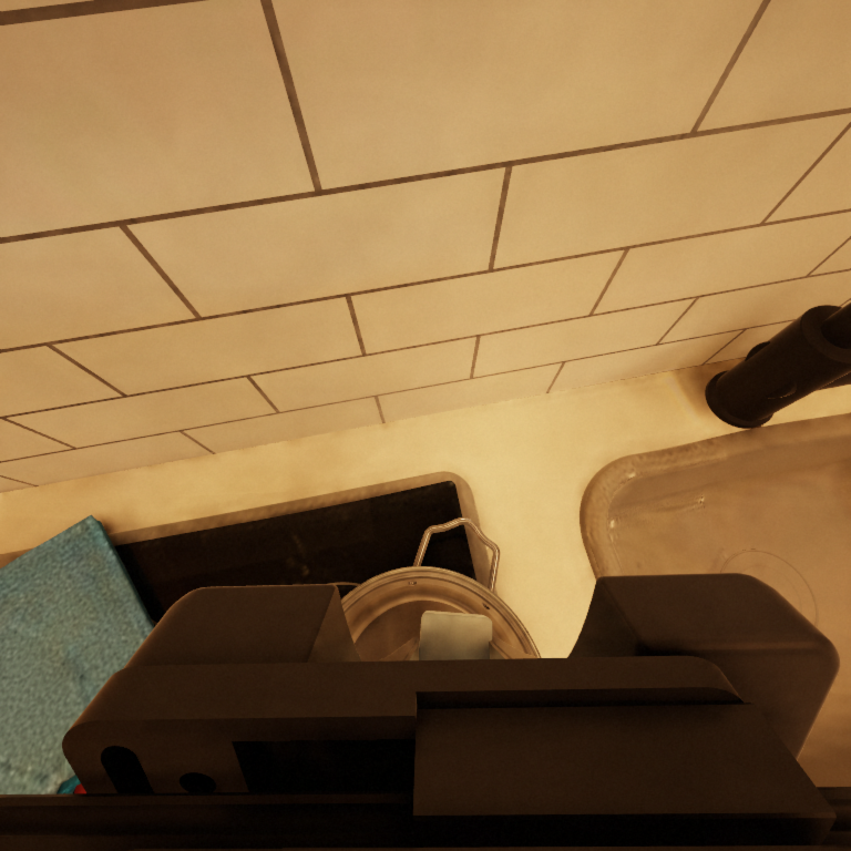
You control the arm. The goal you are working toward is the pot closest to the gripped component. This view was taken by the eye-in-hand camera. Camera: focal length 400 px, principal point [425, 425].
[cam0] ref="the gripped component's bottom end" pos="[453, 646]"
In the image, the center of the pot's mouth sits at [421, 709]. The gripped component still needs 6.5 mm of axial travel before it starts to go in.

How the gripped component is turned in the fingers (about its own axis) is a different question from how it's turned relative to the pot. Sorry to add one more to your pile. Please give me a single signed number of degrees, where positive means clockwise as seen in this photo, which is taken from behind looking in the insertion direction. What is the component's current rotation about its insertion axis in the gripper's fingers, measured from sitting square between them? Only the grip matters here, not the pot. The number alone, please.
5
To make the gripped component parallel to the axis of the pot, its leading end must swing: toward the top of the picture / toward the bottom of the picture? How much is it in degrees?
Down, 1°
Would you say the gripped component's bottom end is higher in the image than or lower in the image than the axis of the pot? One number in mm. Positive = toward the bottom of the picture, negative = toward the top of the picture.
-21.4
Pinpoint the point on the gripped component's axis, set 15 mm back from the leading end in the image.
[454, 652]
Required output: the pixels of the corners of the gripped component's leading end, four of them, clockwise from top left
[423, 609], [486, 614], [485, 686], [419, 680]
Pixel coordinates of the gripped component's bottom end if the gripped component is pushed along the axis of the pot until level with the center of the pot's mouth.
[453, 644]
